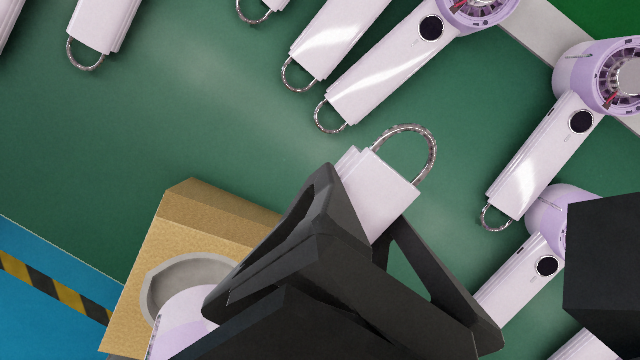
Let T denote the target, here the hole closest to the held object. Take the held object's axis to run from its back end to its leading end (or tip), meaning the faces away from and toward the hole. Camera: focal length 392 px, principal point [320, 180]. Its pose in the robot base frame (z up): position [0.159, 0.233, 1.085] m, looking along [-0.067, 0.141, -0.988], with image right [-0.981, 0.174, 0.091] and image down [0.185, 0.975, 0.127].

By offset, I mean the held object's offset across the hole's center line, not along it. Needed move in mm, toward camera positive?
-10.1 mm
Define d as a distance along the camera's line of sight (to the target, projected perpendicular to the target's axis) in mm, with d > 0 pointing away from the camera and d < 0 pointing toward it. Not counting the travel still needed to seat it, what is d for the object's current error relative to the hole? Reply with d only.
-10.1
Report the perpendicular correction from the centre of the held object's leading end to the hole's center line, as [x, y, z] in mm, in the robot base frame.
[11.3, 6.7, -1.3]
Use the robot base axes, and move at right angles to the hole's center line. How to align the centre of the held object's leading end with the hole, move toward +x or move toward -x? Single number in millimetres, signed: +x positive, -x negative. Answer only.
11.3
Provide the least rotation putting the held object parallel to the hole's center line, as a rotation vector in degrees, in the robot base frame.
[1, -2, 0]
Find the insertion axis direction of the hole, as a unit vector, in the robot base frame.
[0.06, -0.28, -0.96]
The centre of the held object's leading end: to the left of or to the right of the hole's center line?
Right
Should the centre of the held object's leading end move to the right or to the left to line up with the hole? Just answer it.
Left
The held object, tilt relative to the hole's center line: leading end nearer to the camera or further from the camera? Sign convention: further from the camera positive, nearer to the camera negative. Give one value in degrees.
-1
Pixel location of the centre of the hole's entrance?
[199, 300]
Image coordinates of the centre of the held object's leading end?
[210, 324]
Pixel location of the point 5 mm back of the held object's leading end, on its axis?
[210, 331]
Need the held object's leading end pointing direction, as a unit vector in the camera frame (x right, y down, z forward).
[-0.17, -0.40, 0.90]
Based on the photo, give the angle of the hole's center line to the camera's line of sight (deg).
39
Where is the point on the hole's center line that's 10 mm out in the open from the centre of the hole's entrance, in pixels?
[198, 310]
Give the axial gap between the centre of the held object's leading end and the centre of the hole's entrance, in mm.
34.8
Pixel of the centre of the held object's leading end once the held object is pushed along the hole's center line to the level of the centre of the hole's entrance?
[213, 288]
